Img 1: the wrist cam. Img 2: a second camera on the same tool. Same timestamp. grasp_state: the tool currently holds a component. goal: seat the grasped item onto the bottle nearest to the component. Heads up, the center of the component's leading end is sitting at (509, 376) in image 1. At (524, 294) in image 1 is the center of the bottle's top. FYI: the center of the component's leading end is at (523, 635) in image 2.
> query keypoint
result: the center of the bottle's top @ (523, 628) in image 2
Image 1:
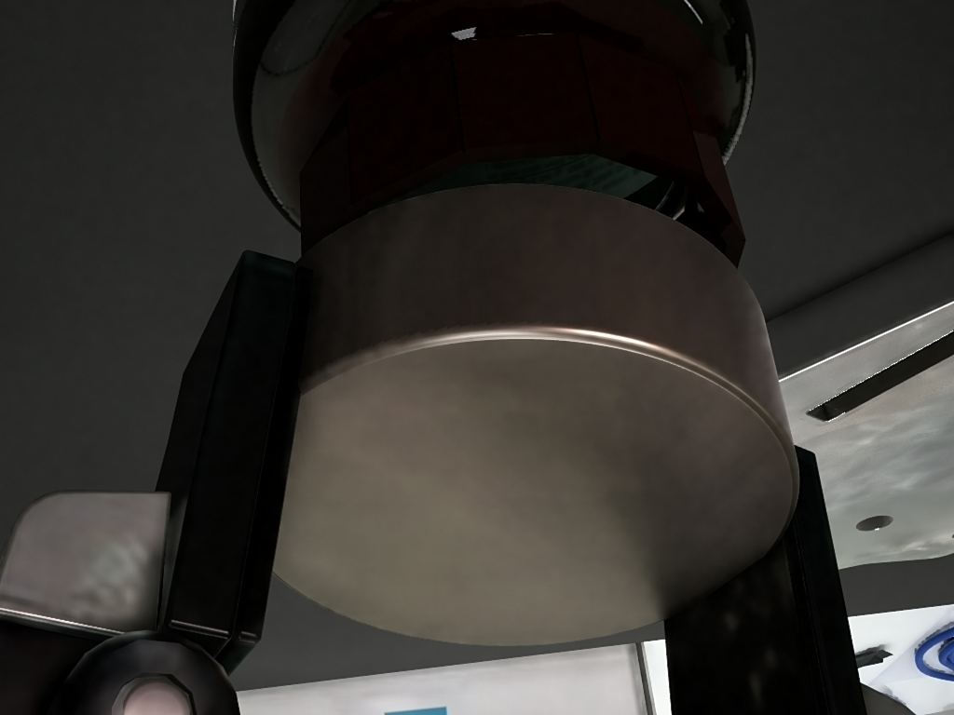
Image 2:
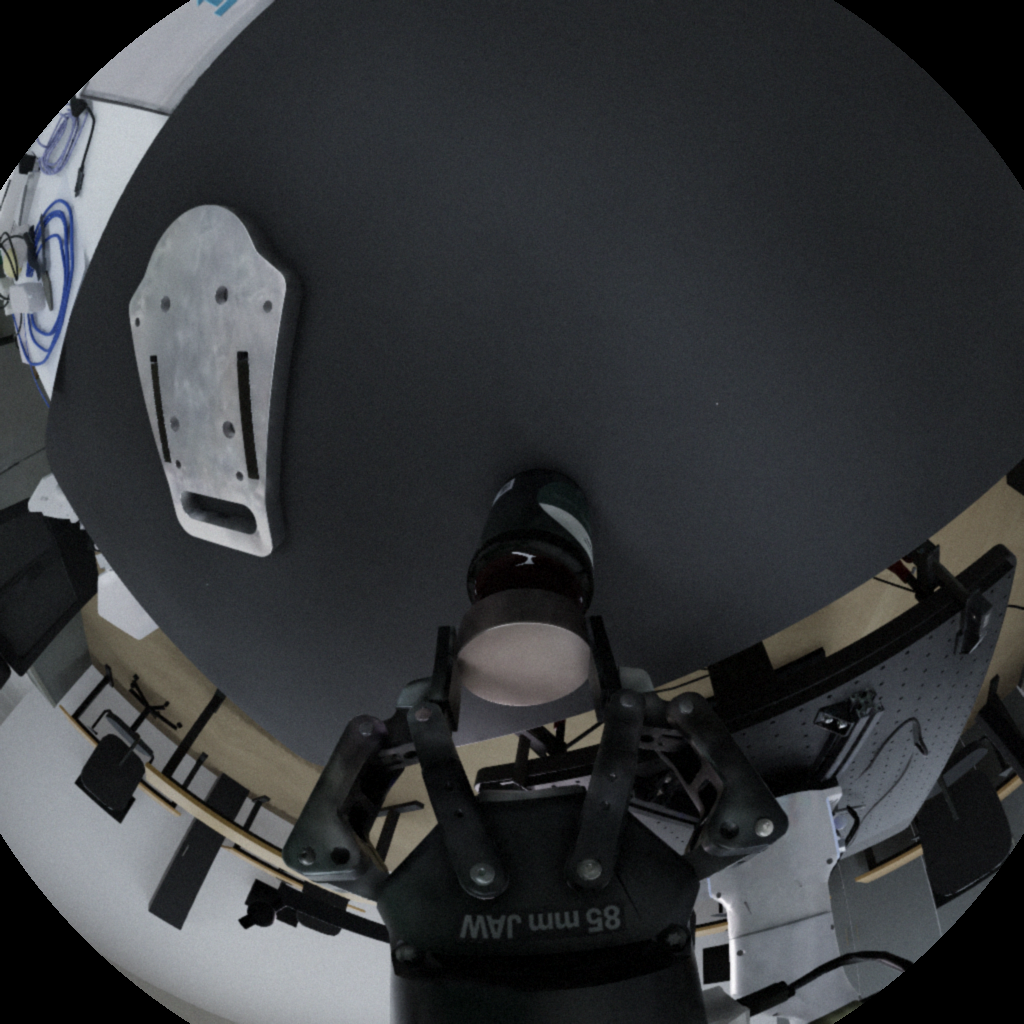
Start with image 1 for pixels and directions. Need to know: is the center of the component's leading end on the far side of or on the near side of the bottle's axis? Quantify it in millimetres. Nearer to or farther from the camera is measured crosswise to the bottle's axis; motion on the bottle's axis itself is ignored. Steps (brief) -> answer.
Image 1: leading end at (509, 376), bottle at (524, 294)
Image 2: leading end at (523, 635), bottle at (523, 628)
Let g be the gap along the axis, d the offset away from image 1's camera, and s the offset to the right in image 1
s ≈ -2.9 mm
In image 1 it looks 8.5 mm out along the axis: 0.81 g + 0.58 d + 0.01 s = 8.5
In image 2 it looks 3.3 mm out along the axis: 0.69 g - 0.52 d + 0.5 s = 3.3
Solving: g = 8.8 mm, d = 2.5 mm
Final answer: Far side, 2.5 mm
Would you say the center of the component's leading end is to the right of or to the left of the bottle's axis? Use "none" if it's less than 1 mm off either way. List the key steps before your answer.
Leading end at (509, 376), bottle at (524, 294)
Gap along the axis ≈ 8.7 mm
Pushed straight on, it lands at (500, 311)
Its miss has a component of 26.5 px left
Scale that way ≈ 9.05 px/mm
Offset = 26.5 / 9.05 = 2.9 mm
Final answer: Left
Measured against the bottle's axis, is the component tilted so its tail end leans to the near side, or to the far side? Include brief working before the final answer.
If it were straight, the component would be seen about 58° from end-on
It's seen about 50° from end-on
Its tail end leans 58 - 50 = 8° to the near side, so its leading end points to the far side
Final answer: Near side
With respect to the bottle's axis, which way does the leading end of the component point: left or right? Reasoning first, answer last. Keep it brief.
Leading end at (509, 376)
10 mm back along its center line: (511, 452)
If it were straight, that would be at (520, 459)
The difference has a component of 8.2 px left
At about 9.8 px/mm, that's 8.2 / 9.8 = 0.8 mm
Its tail end leans asin(0.8 / 10) = 5° that way, so its leading end points right
Final answer: Right
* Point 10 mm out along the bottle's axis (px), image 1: (536, 371)
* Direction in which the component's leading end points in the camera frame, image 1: [0.00, -0.76, 0.65]
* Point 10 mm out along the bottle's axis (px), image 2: (520, 644)
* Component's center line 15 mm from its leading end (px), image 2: (524, 663)
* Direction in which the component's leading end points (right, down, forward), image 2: [-0.02, -0.52, 0.85]
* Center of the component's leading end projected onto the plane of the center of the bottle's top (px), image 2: (525, 622)
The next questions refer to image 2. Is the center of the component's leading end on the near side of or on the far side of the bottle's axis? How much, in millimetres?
Near side, 3.8 mm
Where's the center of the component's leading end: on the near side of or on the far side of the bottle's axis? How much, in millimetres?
Near side, 3.8 mm
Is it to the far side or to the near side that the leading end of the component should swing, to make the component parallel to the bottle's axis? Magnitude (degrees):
Far side, 3 degrees
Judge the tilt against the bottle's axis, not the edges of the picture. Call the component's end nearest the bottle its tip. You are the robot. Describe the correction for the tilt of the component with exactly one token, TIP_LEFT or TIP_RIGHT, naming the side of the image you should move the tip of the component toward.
TIP_RIGHT
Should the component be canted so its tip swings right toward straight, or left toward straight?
Right
